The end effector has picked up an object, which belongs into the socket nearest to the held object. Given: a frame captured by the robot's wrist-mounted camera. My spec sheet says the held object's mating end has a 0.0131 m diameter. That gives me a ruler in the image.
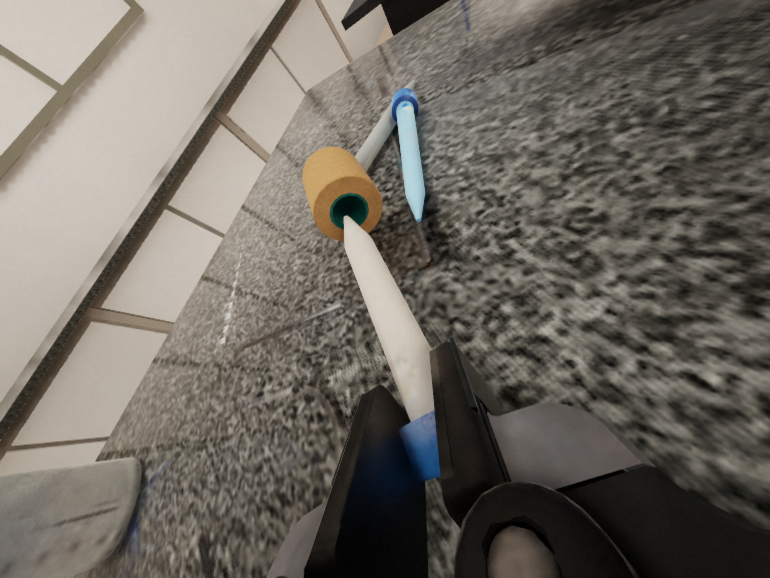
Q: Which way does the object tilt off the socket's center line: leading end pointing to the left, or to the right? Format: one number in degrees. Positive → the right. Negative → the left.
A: 0
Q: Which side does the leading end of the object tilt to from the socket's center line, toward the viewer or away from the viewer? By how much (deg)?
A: Toward, 1 deg
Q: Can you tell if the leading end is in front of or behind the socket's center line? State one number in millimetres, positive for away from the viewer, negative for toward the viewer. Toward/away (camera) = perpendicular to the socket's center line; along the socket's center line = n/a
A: +0.1
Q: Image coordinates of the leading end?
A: (346, 217)
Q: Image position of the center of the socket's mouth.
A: (349, 212)
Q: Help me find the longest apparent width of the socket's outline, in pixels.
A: 35 px
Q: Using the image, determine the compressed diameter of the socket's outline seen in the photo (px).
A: 30 px
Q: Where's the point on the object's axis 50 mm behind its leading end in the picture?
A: (379, 290)
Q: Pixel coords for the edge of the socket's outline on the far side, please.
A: (355, 225)
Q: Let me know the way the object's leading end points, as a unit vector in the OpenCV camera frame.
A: [-0.35, -0.74, 0.57]
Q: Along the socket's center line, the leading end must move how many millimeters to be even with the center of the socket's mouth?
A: 2.9 mm
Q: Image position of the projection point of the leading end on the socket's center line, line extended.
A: (351, 215)
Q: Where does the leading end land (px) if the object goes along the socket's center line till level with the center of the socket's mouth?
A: (345, 214)
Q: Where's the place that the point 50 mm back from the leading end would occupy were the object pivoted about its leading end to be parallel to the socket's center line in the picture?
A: (379, 289)
